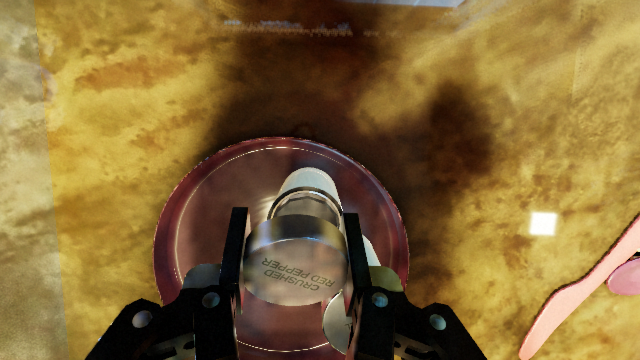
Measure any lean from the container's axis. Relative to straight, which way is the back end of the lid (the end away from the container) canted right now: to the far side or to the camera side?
Far side
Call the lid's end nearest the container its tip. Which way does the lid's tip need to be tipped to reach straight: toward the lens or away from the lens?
Away from the lens, by 27°.
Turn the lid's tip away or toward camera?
away
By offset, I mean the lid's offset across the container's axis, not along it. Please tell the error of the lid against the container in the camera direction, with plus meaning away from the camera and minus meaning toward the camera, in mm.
-1.4 mm
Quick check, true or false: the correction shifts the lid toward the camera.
False
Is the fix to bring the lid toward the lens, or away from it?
Away from the lens, 1.4 mm.
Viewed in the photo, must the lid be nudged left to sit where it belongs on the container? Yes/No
No
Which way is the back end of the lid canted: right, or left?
It's canted right.
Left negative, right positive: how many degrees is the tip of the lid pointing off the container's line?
-6°
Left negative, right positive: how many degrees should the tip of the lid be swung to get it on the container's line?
6°
